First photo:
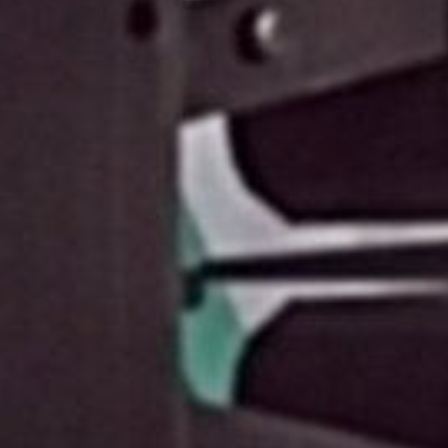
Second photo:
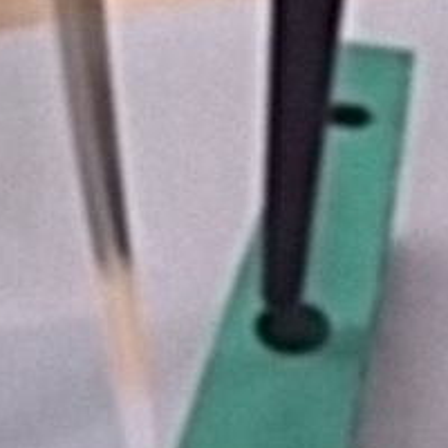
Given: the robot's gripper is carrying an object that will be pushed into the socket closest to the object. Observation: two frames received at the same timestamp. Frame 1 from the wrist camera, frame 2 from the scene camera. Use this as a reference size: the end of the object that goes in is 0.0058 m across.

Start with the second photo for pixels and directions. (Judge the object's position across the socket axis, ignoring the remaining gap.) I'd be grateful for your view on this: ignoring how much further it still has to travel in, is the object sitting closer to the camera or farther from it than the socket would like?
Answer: closer
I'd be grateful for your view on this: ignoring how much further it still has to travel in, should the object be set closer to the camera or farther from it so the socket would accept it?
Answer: farther
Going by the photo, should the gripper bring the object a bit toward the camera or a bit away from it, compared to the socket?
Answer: A bit away from the camera, 2 mm.
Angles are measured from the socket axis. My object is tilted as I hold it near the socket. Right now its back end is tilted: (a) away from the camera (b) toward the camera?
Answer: a
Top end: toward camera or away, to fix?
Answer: toward
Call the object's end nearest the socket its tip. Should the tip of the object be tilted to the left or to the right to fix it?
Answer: The tip should be tilted to the right.
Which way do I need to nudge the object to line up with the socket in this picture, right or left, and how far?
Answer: Right, 1 mm
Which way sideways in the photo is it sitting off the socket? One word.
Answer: left
